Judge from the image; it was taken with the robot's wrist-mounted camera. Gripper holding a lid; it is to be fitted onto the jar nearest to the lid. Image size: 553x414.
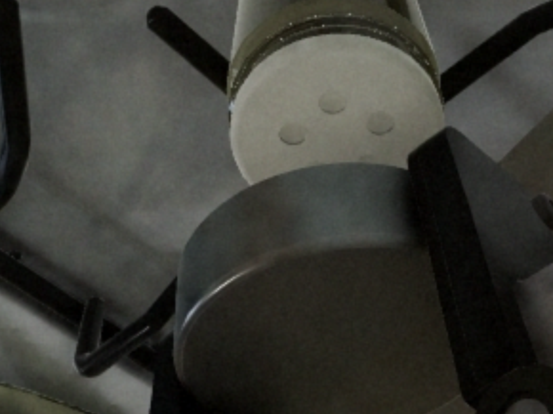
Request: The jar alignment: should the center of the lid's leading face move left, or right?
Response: Right
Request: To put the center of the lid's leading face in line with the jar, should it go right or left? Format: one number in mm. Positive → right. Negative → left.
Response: 2.4
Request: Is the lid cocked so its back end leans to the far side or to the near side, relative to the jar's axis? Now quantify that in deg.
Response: Far side, 8 degrees
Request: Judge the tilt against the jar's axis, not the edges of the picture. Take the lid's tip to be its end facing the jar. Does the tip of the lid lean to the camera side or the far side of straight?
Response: It leans to the camera side, by 8°.
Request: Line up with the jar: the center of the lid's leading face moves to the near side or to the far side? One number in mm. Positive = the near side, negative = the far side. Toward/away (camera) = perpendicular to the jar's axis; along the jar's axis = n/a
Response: 0.4
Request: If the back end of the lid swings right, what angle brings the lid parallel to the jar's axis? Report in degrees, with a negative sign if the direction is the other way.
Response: -4
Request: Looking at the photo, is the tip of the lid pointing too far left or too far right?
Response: It's pointing too far left.
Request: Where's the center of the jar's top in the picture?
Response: (338, 139)
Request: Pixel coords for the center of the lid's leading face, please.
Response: (333, 271)
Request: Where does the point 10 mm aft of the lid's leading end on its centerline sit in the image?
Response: (342, 332)
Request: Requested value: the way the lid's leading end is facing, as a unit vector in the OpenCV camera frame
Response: [-0.11, -0.57, 0.81]
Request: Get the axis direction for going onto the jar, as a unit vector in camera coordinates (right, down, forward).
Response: [-0.04, -0.47, 0.88]
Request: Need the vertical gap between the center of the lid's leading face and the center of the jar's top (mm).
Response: 31.8 mm
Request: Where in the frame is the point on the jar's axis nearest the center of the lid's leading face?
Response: (349, 268)
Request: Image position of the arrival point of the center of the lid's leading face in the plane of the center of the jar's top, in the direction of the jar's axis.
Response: (325, 142)
